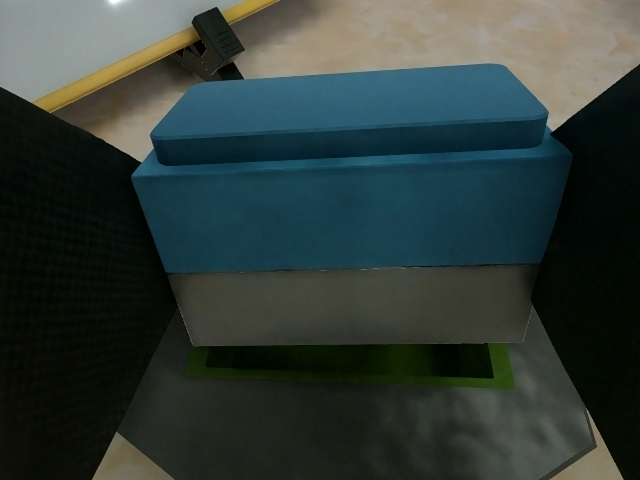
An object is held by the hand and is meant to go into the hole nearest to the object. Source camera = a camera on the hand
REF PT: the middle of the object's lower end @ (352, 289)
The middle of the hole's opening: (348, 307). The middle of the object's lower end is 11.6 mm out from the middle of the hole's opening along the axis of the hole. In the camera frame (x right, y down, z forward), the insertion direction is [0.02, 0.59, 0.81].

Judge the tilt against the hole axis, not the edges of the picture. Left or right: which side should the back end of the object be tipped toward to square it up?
Right

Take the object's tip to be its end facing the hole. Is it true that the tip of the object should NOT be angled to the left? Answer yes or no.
no

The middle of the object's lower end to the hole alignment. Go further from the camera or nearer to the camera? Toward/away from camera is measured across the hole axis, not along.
Further

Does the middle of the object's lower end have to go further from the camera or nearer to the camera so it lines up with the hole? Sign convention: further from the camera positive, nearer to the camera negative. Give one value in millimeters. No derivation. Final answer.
1

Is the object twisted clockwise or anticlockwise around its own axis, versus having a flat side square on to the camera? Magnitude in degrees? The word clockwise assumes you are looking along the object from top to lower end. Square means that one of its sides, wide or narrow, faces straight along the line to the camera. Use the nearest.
Clockwise, 1.9 deg

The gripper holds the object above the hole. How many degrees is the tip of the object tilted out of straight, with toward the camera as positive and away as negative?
+17.3°

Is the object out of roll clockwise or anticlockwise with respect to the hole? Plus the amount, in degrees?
Anticlockwise, 0.4 deg

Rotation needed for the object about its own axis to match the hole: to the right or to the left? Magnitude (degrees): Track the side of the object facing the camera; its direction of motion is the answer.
Left, 0.4 deg
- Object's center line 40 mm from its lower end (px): (343, 113)
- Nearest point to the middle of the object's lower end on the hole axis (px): (350, 283)
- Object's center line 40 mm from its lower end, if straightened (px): (363, 155)
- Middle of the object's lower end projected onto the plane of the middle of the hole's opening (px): (350, 313)
